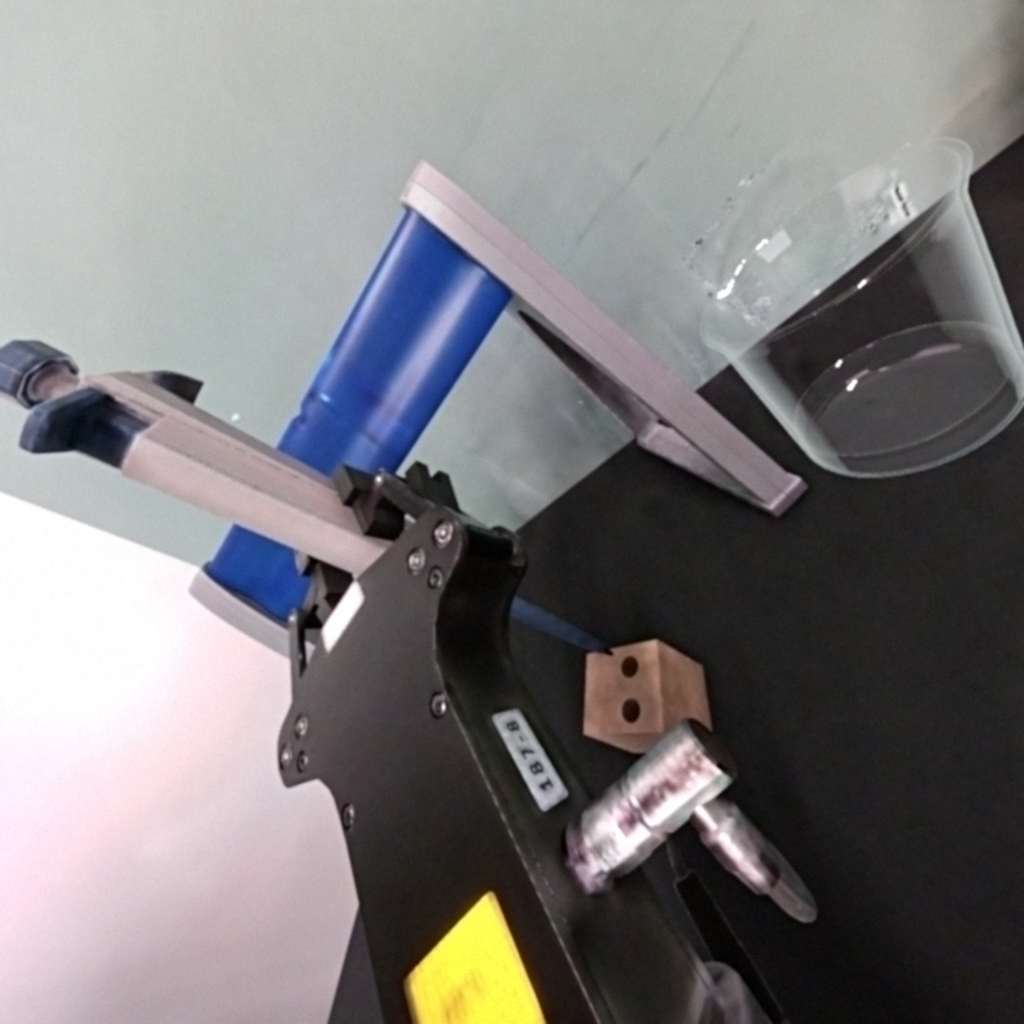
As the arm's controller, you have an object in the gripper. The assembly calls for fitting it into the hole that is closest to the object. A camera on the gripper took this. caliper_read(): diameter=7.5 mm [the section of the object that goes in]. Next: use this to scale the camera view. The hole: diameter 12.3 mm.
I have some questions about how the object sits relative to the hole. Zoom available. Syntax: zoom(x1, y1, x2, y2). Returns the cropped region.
zoom(570, 610, 670, 710)
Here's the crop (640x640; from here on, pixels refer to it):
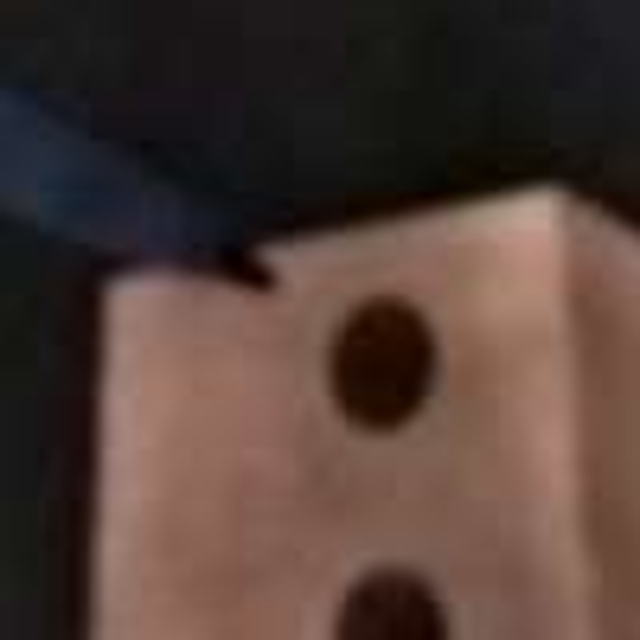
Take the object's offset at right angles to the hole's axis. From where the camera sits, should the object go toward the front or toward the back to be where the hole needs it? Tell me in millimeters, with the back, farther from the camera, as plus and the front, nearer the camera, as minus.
+4.0 mm
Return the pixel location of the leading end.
x=267, y=281
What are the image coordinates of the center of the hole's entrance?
x=381, y=363
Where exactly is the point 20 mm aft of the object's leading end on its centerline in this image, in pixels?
x=104, y=202
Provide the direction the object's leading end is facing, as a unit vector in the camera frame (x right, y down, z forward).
[0.78, 0.48, 0.40]
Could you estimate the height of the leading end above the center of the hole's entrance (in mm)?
20.5
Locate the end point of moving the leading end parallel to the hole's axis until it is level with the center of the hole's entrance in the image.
x=421, y=361
